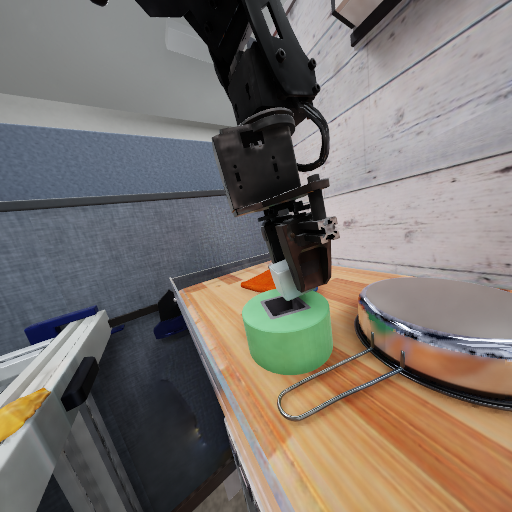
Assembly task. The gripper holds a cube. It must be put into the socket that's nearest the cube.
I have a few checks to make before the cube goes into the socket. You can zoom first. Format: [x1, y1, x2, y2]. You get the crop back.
[240, 210, 370, 340]
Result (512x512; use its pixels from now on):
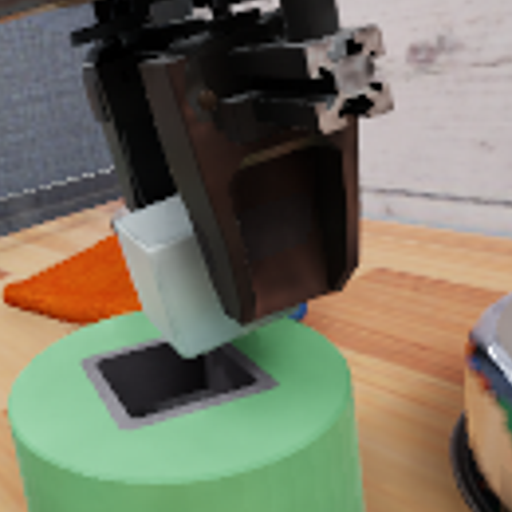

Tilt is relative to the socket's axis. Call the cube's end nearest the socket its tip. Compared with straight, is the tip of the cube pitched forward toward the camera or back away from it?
The tip is pitched back away from the camera.

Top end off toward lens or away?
toward

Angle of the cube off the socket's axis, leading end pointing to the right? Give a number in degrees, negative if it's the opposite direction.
9

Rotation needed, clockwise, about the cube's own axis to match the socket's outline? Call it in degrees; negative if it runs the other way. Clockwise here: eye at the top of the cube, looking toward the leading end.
-2
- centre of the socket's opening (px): x=170, y=371
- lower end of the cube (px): x=217, y=313
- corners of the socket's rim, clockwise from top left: x=93, y=361, x=202, y=332, x=260, y=383, x=131, y=421
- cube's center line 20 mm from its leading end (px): x=189, y=225
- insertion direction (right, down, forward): [0.17, 0.97, 0.19]
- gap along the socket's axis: 10.6 mm
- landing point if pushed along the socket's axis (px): x=224, y=361
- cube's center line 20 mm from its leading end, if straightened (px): x=205, y=220
